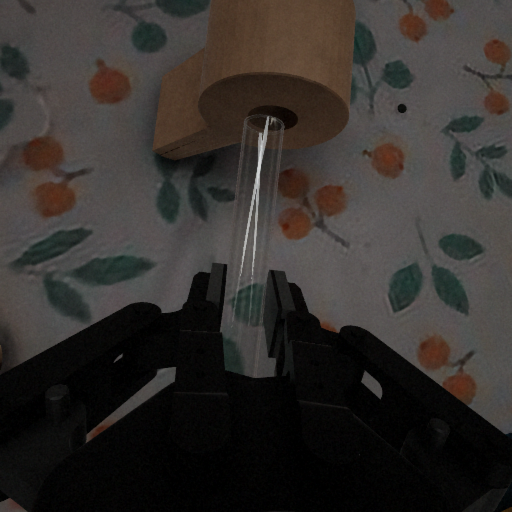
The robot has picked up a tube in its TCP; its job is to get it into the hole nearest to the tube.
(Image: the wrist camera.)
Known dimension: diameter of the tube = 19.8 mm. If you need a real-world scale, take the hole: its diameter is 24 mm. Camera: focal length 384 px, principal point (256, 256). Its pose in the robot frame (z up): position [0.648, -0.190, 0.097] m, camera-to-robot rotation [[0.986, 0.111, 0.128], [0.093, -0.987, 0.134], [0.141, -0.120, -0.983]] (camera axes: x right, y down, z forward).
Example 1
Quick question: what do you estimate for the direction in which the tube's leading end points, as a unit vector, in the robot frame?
[0.02, 1.00, 0.03]
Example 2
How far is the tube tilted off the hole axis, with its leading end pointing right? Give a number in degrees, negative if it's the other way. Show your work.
Leading end at (264, 123)
50 mm back along its center line: (252, 225)
If it were straight, that would be at (254, 225)
The difference has a component of 2.2 px left
At about 2.14 px/mm, that's 2.2 / 2.14 = 1.0 mm
Its tail end leans asin(1.0 / 50) = 1° that way, so its leading end points right
So: 1
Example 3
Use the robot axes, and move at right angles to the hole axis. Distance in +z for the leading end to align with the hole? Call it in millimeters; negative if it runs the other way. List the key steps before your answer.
Move right ≈ 3.8 mm, along [0.99, 0.00, 0.13]
Move away from the camera ≈ -3.4 mm, along [0.13, 0.00, -0.99]
z: 3.8 × 0.13 + -3.4 × -0.99 = 3.9 mm
So: 3.9
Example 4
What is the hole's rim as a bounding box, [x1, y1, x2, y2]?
[247, 105, 298, 130]
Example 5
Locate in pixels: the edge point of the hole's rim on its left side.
(247, 116)
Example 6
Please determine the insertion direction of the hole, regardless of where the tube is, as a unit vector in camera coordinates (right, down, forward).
[0.09, -0.99, 0.13]
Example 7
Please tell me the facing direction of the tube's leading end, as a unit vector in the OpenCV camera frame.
[0.11, -0.99, 0.11]
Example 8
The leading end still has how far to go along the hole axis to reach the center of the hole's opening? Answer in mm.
1.2 mm
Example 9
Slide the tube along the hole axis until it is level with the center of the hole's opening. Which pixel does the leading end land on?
(264, 121)
